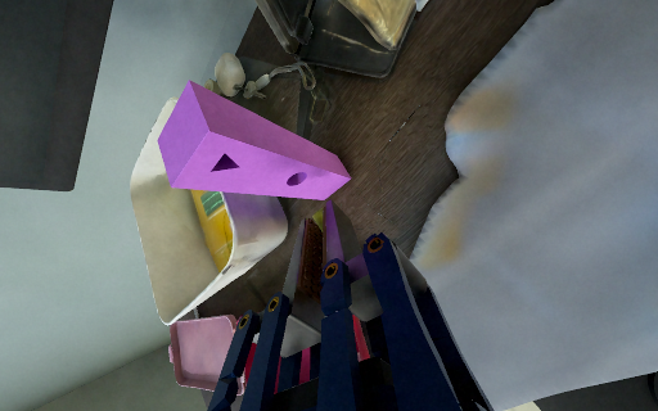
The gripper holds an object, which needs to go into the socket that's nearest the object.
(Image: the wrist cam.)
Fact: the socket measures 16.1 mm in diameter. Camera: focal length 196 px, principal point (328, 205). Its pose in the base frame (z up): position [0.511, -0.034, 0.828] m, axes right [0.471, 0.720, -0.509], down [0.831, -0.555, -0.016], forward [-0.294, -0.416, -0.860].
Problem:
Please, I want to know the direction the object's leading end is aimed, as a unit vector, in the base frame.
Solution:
[-0.98, 0.01, 0.19]
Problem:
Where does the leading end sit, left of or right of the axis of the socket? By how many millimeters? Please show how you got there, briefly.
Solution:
Leading end at (319, 210), socket at (297, 179)
Gap along the axis ≈ 28.9 mm
Pushed straight in, it lands at (301, 177)
Its miss has a component of 4.7 px right
Scale that way ≈ 1.38 px/mm
Offset = 4.7 / 1.38 = 3.4 mm
Answer: Right, 3.4 mm
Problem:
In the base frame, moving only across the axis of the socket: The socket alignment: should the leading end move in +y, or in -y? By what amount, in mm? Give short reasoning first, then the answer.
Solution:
Move right ≈ -3.4 mm, along [0.00, 0.87, -0.50]
Move away from the camera ≈ -0.3 mm, along [0.00, -0.50, -0.87]
y: -3.4 × 0.87 + -0.3 × -0.5 = -2.8 mm
Answer: -y, 2.8 mm
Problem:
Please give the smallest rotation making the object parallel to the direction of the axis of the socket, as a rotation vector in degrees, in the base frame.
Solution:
[0, -11, 0]
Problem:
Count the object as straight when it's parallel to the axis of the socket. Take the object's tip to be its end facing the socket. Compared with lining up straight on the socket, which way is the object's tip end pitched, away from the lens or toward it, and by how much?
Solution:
Toward the lens, 10°
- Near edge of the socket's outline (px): (294, 174)
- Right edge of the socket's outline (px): (307, 174)
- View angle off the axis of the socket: 62°
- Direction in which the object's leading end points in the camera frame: [-0.55, -0.82, 0.12]
